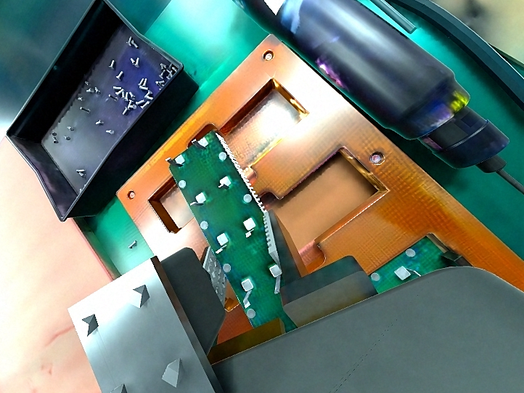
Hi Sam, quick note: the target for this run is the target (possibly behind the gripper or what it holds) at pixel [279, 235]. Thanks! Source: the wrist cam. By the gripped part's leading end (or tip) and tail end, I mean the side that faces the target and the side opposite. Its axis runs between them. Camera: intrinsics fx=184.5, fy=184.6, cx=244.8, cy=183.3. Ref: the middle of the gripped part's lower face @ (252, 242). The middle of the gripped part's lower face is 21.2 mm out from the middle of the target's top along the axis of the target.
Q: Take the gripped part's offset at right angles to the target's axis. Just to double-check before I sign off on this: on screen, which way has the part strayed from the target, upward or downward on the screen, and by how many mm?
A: Downward, 1.3 mm
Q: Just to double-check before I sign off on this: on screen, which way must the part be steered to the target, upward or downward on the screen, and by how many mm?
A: Upward, 1.3 mm
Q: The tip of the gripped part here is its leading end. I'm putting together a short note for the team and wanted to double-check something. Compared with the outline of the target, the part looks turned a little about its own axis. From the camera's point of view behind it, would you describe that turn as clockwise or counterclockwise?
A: Clockwise
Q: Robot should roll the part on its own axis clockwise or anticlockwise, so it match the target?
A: anticlockwise
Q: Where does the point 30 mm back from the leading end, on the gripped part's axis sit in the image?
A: (241, 255)
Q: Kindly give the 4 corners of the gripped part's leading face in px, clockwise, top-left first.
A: (181, 168), (223, 138), (341, 336), (284, 359)
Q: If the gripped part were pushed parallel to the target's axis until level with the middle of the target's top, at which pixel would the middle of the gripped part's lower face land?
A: (257, 235)
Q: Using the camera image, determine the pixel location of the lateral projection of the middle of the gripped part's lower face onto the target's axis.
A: (277, 242)
